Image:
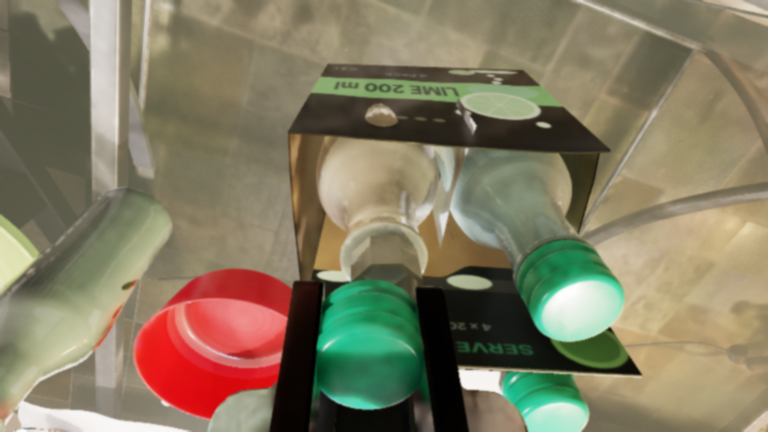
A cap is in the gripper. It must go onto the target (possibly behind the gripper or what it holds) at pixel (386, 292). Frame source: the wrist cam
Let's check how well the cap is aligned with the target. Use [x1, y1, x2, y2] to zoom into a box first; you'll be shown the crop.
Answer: [240, 220, 430, 410]
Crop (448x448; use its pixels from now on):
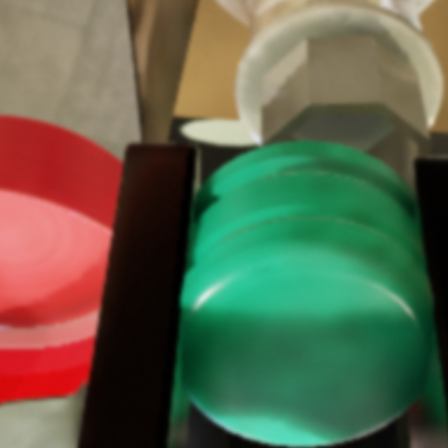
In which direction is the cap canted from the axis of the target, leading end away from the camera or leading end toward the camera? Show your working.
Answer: If it were straight, the cap would be seen about 44° from end-on
It's seen about 41° from end-on
Its rear end leans 44 - 41 = 3° toward the camera, so its leading end points away from the camera
So: away
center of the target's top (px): [345, 171]
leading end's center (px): [304, 238]
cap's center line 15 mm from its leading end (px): [305, 346]
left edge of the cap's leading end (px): [182, 244]
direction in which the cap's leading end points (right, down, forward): [-0.04, -0.46, 0.89]
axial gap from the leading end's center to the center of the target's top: 10.2 mm
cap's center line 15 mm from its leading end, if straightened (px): [307, 353]
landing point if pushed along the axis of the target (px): [302, 174]
